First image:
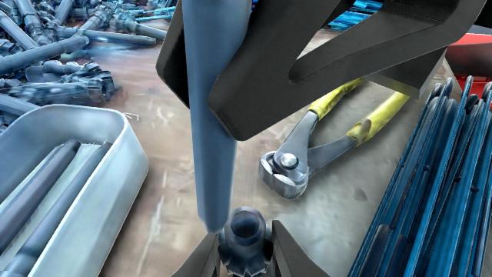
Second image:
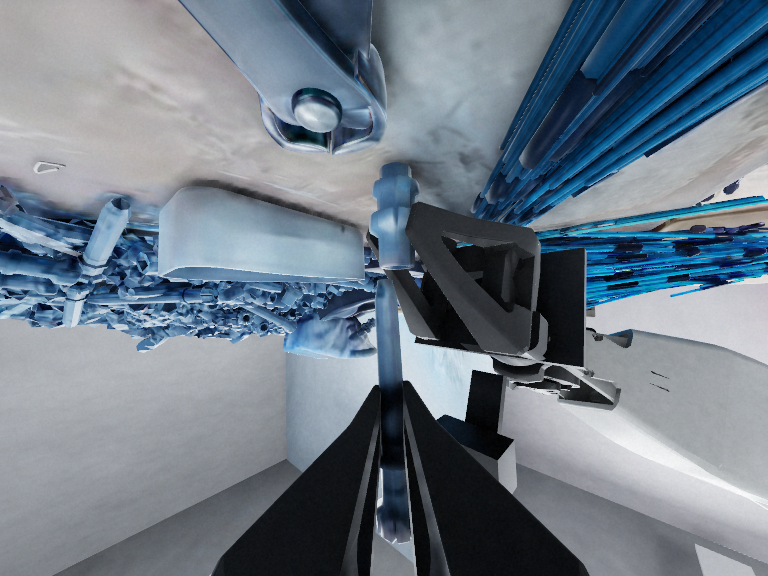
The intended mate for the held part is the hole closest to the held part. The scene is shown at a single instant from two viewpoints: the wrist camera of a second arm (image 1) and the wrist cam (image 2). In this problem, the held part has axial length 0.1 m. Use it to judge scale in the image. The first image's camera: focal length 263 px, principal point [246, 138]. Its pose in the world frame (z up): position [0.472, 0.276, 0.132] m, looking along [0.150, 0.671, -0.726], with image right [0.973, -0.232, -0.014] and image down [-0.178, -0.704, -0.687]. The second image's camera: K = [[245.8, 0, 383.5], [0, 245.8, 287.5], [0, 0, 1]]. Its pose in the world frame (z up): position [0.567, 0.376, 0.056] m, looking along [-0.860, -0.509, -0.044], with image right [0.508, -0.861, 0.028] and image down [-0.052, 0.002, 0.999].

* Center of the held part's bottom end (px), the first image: [214, 224]
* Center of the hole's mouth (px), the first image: [244, 223]
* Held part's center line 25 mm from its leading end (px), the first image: [214, 179]
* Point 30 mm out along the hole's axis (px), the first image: [243, 174]
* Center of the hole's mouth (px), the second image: [397, 267]
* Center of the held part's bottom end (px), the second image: [384, 280]
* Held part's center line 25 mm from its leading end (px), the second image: [388, 335]
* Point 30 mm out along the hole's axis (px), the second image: [399, 338]
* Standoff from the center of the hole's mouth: 4.7 mm
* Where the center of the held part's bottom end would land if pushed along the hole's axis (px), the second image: [384, 270]
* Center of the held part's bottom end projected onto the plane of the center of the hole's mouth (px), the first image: [215, 230]

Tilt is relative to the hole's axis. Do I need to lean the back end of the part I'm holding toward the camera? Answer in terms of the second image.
No.

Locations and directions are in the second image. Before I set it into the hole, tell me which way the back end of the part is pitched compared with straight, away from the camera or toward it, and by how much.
Toward the camera by 6°

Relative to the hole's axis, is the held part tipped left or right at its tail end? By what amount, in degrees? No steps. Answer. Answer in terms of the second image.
2° right

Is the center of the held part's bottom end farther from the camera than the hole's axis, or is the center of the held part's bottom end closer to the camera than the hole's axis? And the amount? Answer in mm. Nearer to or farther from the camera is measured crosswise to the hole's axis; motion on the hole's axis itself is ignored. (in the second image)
9.0 mm farther

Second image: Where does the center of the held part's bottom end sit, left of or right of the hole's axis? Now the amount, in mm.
5.7 mm left

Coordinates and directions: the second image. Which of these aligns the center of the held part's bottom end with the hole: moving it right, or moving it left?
Right
